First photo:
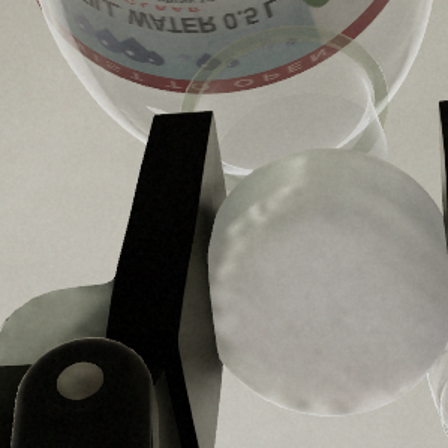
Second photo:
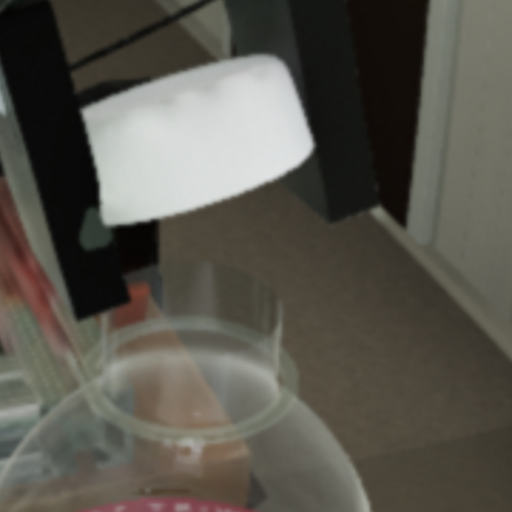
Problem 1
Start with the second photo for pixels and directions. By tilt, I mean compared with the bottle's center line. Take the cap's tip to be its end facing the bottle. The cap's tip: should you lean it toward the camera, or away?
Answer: away
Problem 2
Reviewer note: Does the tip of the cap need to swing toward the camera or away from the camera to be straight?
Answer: The tip needs to swing 14.9° away from the camera.
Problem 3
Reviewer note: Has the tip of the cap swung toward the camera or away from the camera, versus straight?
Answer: The tip has swung 14.9° toward the camera.
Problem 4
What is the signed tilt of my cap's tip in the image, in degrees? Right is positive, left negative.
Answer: 18.9°
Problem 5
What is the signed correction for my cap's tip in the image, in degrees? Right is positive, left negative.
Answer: -18.9°
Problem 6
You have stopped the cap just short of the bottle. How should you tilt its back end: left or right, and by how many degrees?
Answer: Right, 18.9°
